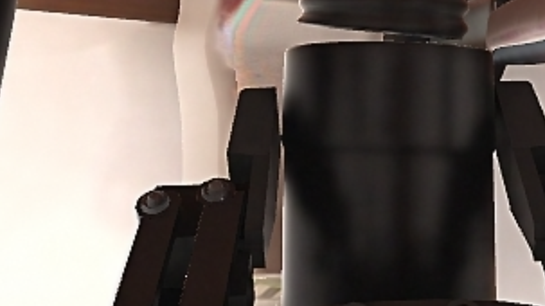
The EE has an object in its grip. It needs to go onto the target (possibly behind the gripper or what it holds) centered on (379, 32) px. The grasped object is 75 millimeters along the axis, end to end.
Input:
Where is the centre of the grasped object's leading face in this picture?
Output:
[387, 51]

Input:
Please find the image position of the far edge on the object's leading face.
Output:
[387, 60]

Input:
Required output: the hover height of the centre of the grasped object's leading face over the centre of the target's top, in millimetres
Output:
3.8

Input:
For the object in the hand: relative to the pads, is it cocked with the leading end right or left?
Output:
Right

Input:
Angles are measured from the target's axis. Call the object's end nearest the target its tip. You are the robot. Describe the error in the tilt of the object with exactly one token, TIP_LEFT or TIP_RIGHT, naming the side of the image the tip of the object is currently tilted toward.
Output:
TIP_LEFT

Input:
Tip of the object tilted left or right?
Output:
Left

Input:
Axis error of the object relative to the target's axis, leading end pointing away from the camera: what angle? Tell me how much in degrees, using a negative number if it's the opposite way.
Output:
6

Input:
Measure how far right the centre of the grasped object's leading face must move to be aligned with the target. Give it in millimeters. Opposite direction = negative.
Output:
-2.0

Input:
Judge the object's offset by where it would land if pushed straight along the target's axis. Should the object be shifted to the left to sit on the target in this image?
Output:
Yes
